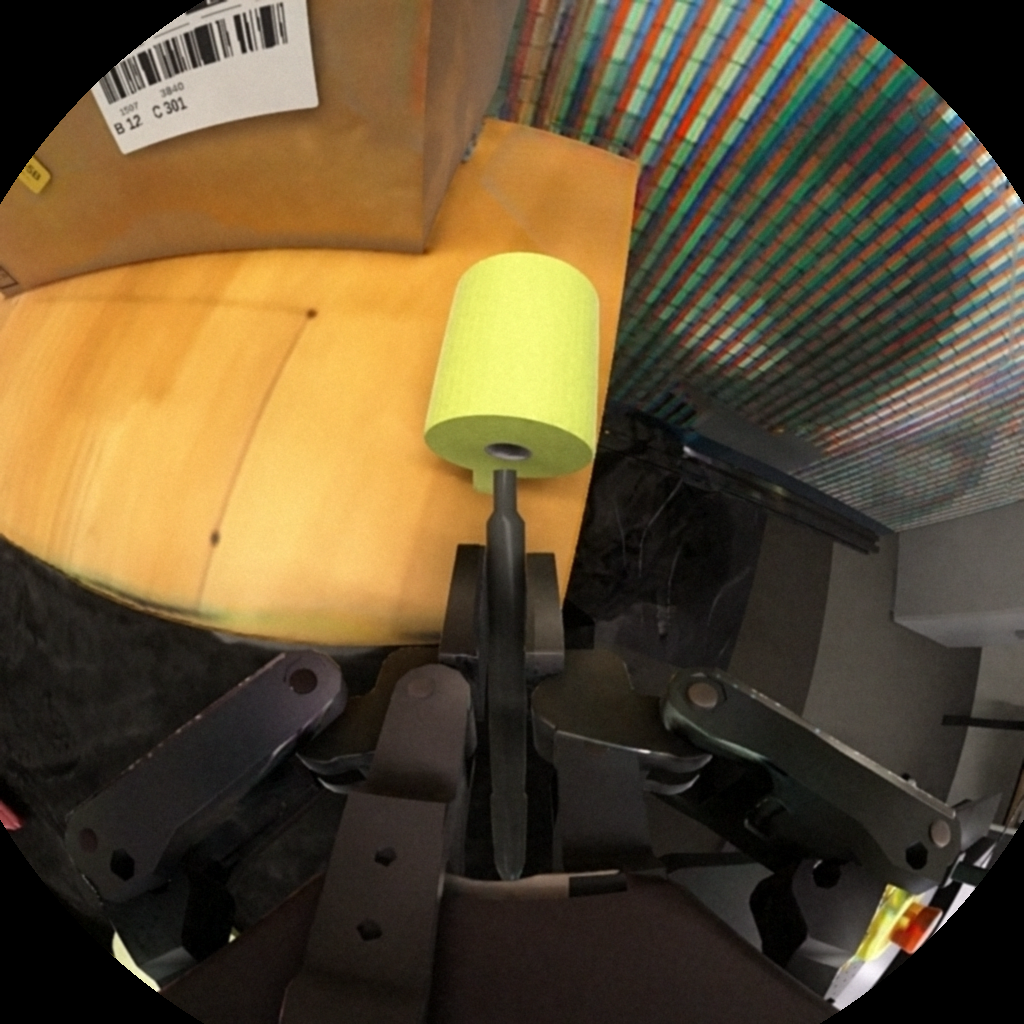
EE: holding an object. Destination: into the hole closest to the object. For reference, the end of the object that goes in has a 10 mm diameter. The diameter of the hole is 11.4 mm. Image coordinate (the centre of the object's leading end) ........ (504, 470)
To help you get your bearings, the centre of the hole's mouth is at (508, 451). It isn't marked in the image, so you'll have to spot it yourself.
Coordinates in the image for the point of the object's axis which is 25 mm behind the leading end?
(505, 570)
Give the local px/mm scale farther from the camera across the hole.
1.3
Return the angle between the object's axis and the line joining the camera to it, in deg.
84
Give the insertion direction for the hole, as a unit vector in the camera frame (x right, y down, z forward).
[0.11, -0.97, 0.21]
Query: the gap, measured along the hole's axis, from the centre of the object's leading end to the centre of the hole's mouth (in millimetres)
5.3
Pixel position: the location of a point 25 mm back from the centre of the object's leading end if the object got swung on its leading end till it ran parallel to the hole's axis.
(492, 570)
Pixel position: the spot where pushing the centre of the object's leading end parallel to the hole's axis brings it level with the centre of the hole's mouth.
(507, 450)
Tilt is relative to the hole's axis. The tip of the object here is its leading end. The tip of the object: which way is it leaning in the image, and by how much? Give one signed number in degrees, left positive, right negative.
7°
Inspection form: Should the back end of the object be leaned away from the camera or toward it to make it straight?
The back end should be leaned 11° toward the camera.
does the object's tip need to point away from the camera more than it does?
yes
